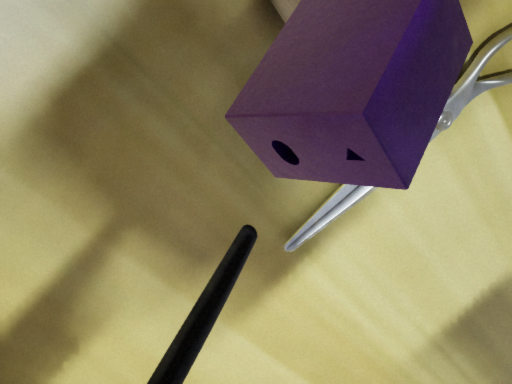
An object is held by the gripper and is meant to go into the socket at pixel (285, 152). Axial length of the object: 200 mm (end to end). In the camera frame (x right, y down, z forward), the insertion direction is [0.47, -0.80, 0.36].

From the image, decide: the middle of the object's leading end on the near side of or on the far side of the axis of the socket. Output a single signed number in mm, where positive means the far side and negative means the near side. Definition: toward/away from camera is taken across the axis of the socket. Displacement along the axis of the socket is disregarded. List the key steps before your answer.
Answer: Leading end at [252, 227], socket at [285, 152]
Gap along the axis ≈ 14.6 mm
Pushed straight in, it lands at [285, 169]
Its miss has a component of 13.9 px to the far side
Scale that way ≈ 2.19 px/mm
Offset = 13.9 / 2.19 = 6.3 mm
Final answer: 6.3

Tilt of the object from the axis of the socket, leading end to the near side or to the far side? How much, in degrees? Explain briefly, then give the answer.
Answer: If it were straight, the object would be seen about 73° from end-on
It's seen about 73° from end-on
Its tail end leans 73 - 73 = 0°
Final answer: 0°

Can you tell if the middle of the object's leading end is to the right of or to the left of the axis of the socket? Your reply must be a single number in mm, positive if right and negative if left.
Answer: 1.7

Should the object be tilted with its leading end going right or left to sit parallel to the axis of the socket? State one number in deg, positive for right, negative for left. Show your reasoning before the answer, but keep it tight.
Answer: Leading end at [252, 227]
20 mm back along its center line: [201, 318]
If it were straight, that would be at [200, 318]
The difference has a component of 0.7 px right
At about 5.49 px/mm, that's 0.7 / 5.49 = 0.1 mm
Its tail end leans asin(0.1 / 20) = 0° that way
Final answer: 0

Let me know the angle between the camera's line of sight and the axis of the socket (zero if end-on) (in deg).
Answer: 63°

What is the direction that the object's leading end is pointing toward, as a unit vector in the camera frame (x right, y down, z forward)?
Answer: [0.47, -0.81, 0.36]

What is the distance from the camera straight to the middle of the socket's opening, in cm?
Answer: 9.5 cm
